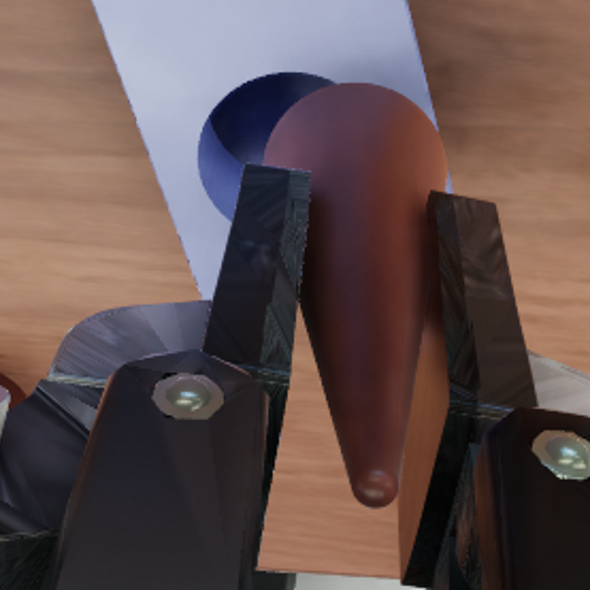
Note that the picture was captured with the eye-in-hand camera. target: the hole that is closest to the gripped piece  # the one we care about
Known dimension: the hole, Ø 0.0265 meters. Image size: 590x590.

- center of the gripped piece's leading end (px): [354, 173]
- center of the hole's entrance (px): [291, 159]
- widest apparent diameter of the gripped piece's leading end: 185 px
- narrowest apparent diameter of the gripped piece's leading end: 177 px
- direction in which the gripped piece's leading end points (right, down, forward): [0.00, -0.28, 0.96]
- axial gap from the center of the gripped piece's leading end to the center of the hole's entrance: 8.4 mm
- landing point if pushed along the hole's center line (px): [351, 147]
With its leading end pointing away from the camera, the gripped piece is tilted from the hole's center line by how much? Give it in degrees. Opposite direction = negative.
+9.3
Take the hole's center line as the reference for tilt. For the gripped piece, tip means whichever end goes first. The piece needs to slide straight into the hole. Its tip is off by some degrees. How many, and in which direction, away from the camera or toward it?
9.3 degrees, away from the camera.
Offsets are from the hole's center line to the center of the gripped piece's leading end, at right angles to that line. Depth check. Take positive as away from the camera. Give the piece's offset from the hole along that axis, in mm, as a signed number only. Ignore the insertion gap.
-1.4
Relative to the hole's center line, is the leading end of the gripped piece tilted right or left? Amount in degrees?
right, 1.4 deg
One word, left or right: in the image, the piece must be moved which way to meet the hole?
left
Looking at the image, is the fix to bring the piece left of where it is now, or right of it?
The fix is to bring it left.
